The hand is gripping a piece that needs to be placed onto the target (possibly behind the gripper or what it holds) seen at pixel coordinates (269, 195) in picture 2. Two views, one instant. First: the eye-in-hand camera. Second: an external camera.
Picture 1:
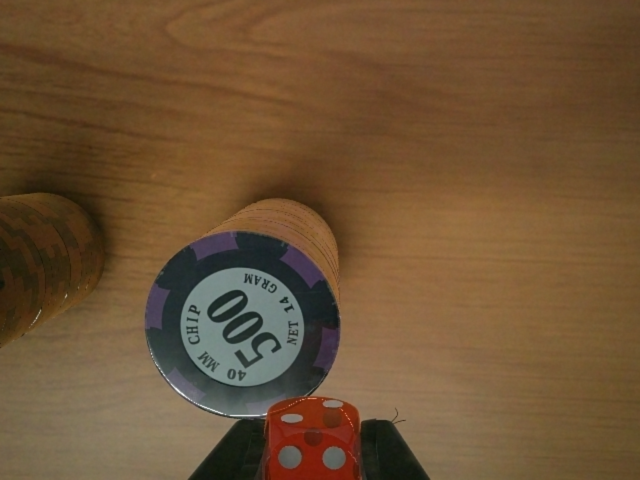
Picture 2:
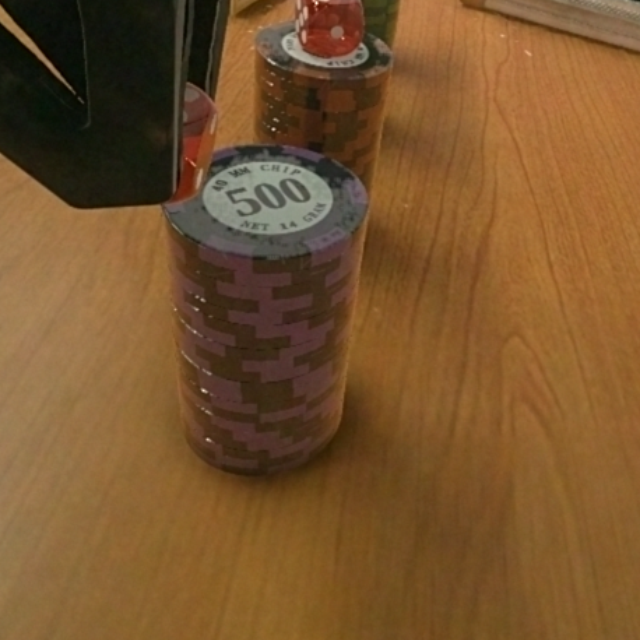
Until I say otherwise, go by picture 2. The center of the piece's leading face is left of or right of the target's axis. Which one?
left
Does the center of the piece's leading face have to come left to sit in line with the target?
no
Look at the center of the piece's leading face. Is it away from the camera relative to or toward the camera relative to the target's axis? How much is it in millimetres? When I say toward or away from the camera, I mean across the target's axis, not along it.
10.4 mm toward
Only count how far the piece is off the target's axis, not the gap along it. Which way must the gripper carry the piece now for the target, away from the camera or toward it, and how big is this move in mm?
Away from the camera, 10.4 mm.
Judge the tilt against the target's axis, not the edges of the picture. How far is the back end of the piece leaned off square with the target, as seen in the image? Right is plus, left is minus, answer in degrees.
6.1°
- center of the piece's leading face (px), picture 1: (313, 436)
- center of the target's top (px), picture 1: (242, 328)
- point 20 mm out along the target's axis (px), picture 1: (222, 367)
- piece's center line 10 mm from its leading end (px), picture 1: (312, 461)
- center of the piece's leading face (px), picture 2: (153, 177)
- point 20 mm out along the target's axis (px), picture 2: (272, 109)
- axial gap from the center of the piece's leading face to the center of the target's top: 11.7 mm
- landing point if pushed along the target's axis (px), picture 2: (158, 230)
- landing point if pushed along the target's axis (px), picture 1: (315, 407)
